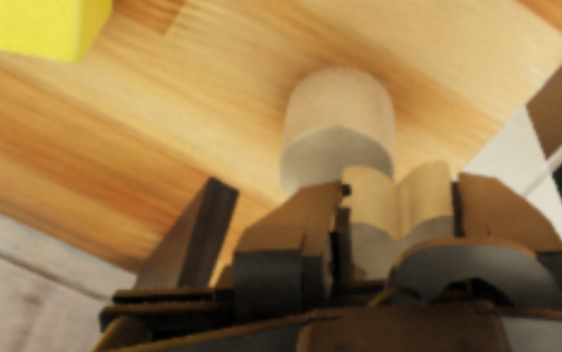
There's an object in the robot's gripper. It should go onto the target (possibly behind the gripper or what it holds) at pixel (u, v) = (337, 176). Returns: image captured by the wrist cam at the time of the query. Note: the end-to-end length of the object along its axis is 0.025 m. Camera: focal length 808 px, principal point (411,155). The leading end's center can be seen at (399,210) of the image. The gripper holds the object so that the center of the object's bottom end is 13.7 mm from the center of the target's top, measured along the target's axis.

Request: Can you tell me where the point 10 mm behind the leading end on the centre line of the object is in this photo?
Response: (400,232)
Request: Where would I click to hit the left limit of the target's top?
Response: (277,175)
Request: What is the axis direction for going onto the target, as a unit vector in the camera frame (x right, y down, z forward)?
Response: [-0.04, -0.57, 0.82]
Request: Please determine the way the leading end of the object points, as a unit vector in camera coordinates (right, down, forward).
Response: [-0.03, -0.42, 0.91]
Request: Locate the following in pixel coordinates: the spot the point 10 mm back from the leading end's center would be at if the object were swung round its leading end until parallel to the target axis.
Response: (400,238)
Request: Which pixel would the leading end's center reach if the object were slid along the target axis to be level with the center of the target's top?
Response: (397,175)
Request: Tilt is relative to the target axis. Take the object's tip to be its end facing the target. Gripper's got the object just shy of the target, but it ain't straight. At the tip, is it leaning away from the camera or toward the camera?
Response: Away
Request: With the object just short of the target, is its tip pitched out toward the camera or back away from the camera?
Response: Back away from the camera
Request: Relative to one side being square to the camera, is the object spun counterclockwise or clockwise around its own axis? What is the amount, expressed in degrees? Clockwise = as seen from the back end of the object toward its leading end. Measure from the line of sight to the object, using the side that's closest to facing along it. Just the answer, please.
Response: 2° counterclockwise
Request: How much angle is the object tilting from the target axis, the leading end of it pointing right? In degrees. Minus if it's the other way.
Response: +1
